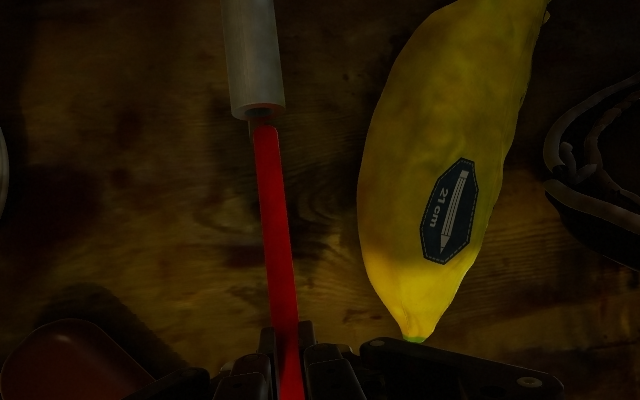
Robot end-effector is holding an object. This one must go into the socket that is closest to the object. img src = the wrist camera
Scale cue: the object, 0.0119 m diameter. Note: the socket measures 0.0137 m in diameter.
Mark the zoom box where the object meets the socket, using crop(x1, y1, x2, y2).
crop(200, 90, 330, 220)
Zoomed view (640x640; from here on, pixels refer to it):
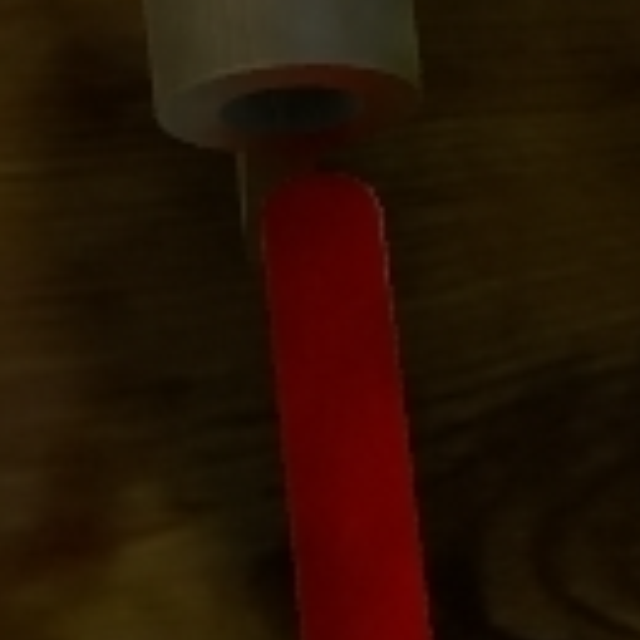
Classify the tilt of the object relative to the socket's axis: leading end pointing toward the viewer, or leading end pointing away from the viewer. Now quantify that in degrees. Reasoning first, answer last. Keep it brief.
If it were straight, the object would be seen about 73° from end-on
It's seen about 64° from end-on
Its tail end leans 73 - 64 = 9° toward the viewer, so its leading end points away from the viewer
Answer: away, 9°
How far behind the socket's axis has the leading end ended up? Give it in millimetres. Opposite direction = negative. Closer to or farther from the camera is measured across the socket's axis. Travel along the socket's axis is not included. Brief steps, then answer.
Leading end at (318, 190), socket at (291, 111)
Gap along the axis ≈ 4.0 mm
Pushed straight in, it lands at (314, 152)
Its miss has a component of 42.8 px away from the viewer
Scale that way ≈ 3.26 px/mm
Offset = 42.8 / 3.26 = 13.1 mm
Answer: 13.1
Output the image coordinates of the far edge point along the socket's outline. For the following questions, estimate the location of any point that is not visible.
(294, 134)
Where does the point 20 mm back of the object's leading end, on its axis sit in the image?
(338, 374)
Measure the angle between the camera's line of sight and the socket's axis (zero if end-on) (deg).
71°
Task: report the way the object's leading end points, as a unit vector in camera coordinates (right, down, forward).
[-0.13, -0.95, 0.27]
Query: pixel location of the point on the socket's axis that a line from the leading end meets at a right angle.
(295, 151)
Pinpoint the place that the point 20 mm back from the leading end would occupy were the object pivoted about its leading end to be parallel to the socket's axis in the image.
(339, 384)
